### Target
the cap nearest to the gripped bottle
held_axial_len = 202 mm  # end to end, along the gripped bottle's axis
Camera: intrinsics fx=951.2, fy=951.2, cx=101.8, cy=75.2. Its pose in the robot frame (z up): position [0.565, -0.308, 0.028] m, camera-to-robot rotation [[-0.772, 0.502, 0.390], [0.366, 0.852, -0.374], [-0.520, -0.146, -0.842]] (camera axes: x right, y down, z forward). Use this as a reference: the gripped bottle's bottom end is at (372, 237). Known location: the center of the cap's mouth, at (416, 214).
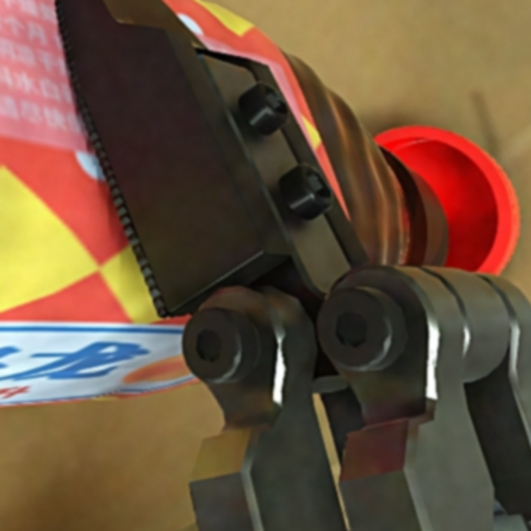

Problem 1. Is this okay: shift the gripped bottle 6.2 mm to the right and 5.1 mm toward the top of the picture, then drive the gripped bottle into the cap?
Not yet. Tilt the gripped bottle's back end 12° to the right and 4° toward the bottom of the picture, pivoting on its leading end. Then make that move, and push it straight in.
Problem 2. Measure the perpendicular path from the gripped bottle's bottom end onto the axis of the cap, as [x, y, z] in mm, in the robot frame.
[-7.8, -1.9, 0.0]
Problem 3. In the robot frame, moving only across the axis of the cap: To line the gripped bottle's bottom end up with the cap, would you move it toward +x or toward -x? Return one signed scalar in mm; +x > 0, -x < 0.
-7.8
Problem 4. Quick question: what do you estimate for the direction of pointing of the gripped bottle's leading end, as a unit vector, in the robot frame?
[-0.16, 0.16, -0.97]
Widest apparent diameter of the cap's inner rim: 160 px
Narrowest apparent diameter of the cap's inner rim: 153 px
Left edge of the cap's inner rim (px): (340, 215)
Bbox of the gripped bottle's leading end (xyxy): [304, 159, 449, 318]
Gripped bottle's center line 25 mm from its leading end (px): (309, 226)
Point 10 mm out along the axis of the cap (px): (404, 213)
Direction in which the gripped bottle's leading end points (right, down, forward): [0.69, 0.20, 0.70]
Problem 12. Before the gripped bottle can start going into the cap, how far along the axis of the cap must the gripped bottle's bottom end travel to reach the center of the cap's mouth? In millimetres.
Can't tell exactly from nearly end-on: about 0 to 17 mm. A side view would help.
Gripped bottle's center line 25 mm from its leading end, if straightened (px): (336, 236)
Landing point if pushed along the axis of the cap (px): (389, 237)
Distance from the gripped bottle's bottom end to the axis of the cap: 8.0 mm
